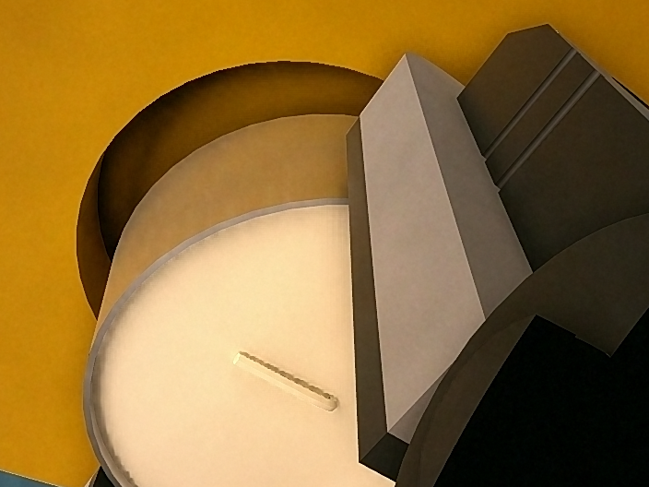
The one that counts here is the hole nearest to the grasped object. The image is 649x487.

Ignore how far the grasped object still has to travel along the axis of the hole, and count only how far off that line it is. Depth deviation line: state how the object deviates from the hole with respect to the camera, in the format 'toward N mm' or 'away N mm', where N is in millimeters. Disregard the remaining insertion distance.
away 1.7 mm

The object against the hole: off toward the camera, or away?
away

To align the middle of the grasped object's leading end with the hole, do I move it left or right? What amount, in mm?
left, 2.4 mm

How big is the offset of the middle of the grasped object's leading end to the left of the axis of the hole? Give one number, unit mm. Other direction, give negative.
-2.4

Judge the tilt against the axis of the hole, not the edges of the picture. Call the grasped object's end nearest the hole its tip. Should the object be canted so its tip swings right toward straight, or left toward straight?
Right

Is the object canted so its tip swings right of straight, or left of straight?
Left

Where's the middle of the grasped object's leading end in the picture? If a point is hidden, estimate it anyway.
[319, 305]

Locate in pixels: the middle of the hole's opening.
[293, 271]

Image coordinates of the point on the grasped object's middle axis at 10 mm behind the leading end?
[327, 373]

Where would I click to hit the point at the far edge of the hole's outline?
[293, 428]

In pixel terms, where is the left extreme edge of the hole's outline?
[78, 268]

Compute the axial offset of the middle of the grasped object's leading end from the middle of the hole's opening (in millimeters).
3.1 mm

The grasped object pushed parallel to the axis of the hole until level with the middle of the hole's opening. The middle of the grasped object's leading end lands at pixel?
[318, 287]

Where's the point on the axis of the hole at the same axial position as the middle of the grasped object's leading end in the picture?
[293, 289]

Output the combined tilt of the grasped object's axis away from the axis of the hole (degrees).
4°
